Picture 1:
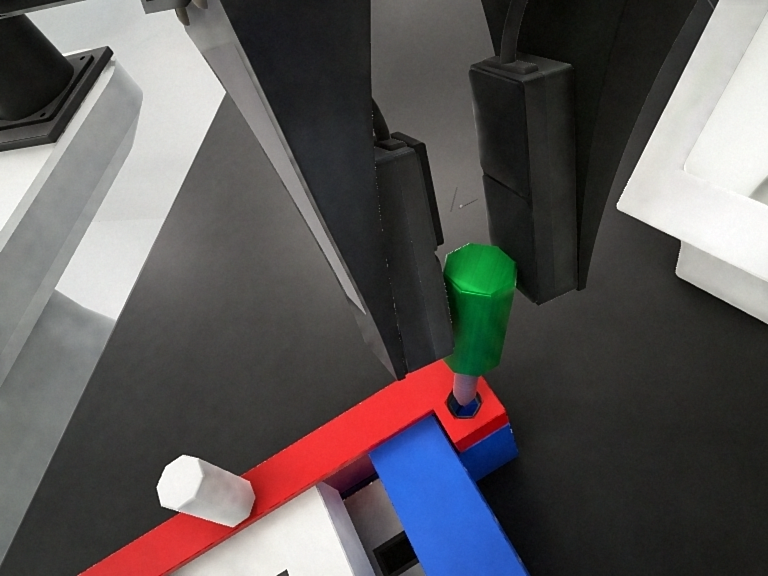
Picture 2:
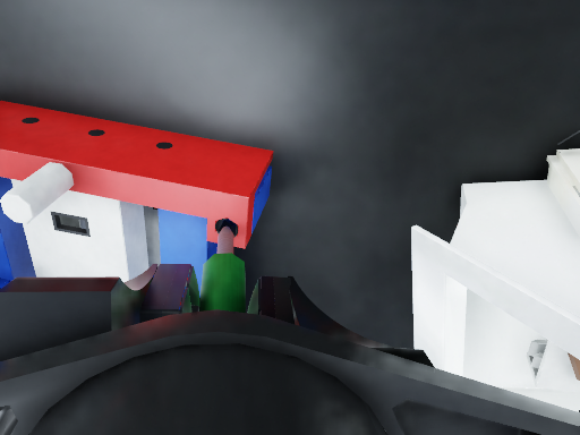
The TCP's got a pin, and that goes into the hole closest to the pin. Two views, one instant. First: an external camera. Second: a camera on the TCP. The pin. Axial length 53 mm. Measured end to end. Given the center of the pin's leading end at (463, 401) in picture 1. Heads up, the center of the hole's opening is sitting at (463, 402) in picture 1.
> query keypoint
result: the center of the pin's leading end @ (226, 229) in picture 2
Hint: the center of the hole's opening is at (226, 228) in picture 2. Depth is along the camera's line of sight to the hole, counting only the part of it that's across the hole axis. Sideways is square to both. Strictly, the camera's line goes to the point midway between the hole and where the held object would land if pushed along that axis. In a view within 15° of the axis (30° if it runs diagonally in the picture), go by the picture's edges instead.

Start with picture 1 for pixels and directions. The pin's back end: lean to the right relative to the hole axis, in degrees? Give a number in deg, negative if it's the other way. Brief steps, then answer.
Leading end at (463, 401)
50 mm back along its center line: (479, 277)
If it were straight, that would be at (420, 310)
The difference has a component of 68.2 px to the right
At about 5.16 px/mm, that's 68.2 / 5.16 = 13.2 mm
Its back end leans asin(13.2 / 50) = 15° that way, so its leading end points to the left
=> 15

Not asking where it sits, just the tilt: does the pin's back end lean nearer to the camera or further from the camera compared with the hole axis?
further
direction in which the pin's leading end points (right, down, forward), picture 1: [0.05, 0.65, 0.76]
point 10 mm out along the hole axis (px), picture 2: (218, 243)
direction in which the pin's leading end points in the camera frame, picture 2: [-0.09, -0.54, 0.83]
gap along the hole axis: 0.3 mm
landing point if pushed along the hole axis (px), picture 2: (226, 228)
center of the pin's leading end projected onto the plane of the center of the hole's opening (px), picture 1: (463, 401)
